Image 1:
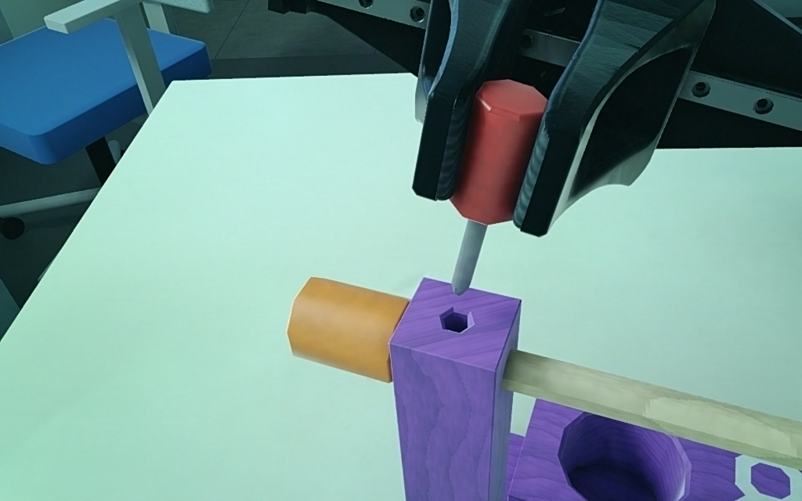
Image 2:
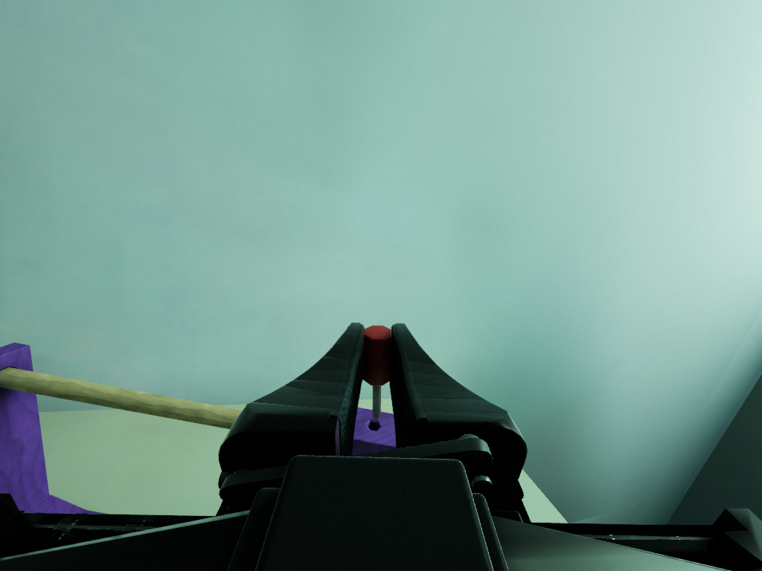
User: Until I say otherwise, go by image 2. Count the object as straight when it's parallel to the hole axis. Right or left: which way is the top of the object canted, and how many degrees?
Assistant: Left, 10 degrees

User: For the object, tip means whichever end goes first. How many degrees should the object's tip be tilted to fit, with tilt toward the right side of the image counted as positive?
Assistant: -10°

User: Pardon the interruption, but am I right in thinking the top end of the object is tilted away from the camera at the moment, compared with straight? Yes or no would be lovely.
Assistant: No

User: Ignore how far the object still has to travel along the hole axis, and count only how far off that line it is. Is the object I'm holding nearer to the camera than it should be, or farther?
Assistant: It's nearer than it should be.

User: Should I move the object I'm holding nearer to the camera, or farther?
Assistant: I should move it farther.

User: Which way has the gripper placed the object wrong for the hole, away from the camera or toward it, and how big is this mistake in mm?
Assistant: Toward the camera, 2.4 mm.

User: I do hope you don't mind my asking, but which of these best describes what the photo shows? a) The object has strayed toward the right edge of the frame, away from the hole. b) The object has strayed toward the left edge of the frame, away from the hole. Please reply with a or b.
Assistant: a

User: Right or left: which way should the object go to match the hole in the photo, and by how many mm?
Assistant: Left, 0.8 mm
